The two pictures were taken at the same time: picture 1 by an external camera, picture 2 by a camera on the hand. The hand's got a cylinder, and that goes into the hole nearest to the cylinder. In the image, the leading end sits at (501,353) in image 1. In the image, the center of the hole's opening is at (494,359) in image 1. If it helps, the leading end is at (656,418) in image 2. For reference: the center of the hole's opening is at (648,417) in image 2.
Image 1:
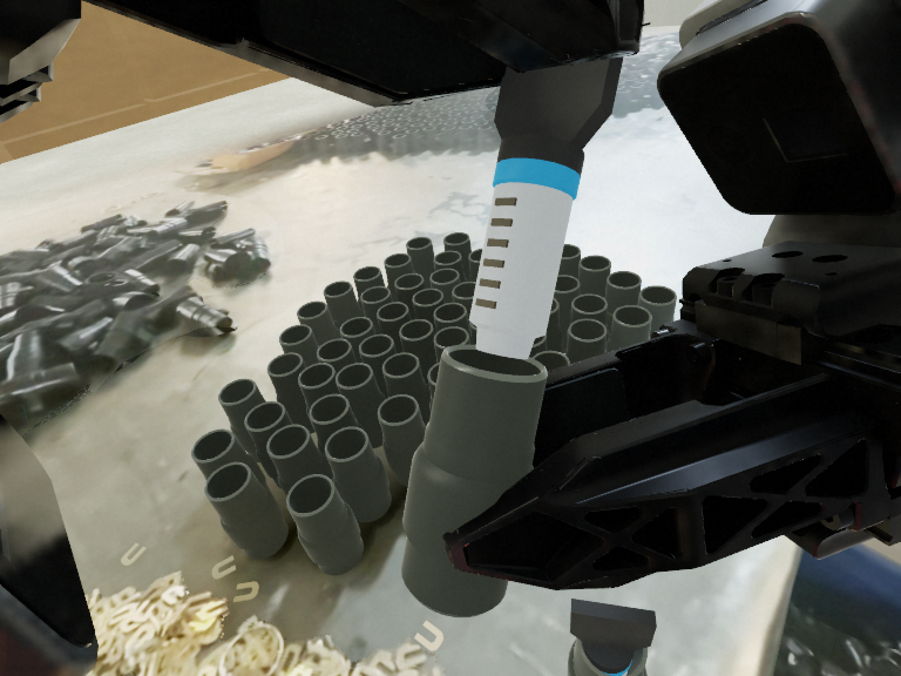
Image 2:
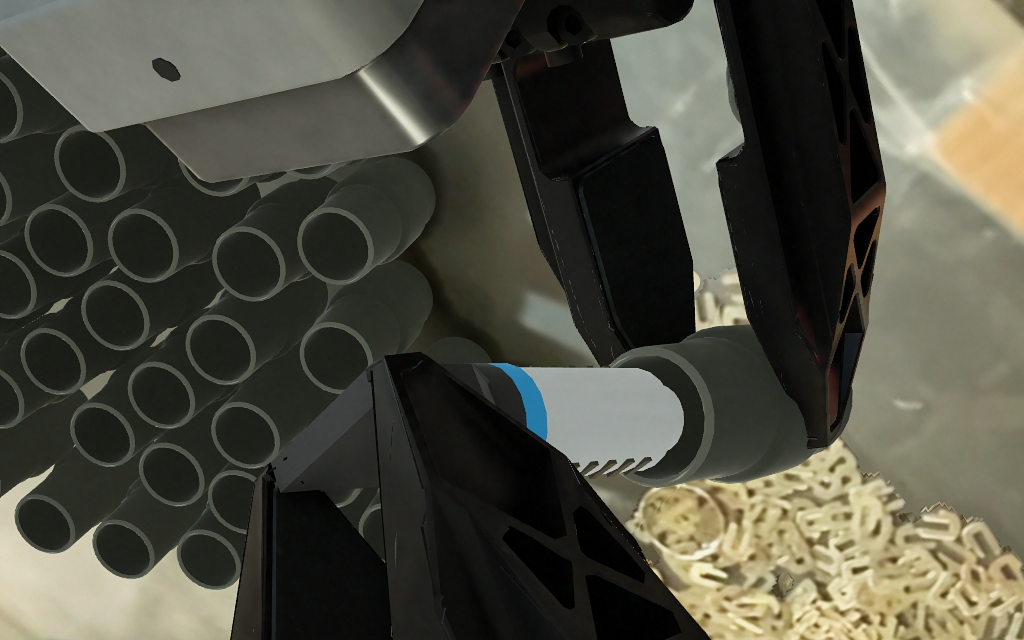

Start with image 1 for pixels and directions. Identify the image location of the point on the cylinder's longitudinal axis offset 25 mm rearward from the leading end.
(527,221)
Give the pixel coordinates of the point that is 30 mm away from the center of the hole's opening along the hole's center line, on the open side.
(524,201)
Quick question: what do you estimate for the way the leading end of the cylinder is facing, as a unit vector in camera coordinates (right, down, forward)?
[-0.19, 0.98, 0.08]
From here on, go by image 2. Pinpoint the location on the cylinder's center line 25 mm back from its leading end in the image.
(534,423)
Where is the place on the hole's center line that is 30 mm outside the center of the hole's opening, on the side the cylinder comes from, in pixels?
(522,439)
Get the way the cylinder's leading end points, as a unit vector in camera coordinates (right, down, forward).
[0.72, 0.03, 0.69]
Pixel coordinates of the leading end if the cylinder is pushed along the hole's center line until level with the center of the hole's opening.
(663,417)
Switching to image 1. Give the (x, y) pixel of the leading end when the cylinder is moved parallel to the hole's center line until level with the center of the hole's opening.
(499,363)
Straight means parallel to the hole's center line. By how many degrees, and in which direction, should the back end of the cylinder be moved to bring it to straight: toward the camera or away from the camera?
8.2°, toward the camera
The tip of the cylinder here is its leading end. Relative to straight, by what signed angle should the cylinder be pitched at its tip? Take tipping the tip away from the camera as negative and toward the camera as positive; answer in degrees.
-8.2°
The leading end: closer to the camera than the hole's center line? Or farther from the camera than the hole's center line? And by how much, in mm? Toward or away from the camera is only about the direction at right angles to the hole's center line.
2.4 mm closer
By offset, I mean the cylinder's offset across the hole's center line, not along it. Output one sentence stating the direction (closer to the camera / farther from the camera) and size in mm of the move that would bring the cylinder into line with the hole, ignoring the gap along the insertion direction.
Move it 2.4 mm farther from the camera.
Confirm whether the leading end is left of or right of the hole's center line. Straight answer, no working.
Right
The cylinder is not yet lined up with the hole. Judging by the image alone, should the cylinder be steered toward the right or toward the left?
Toward the left
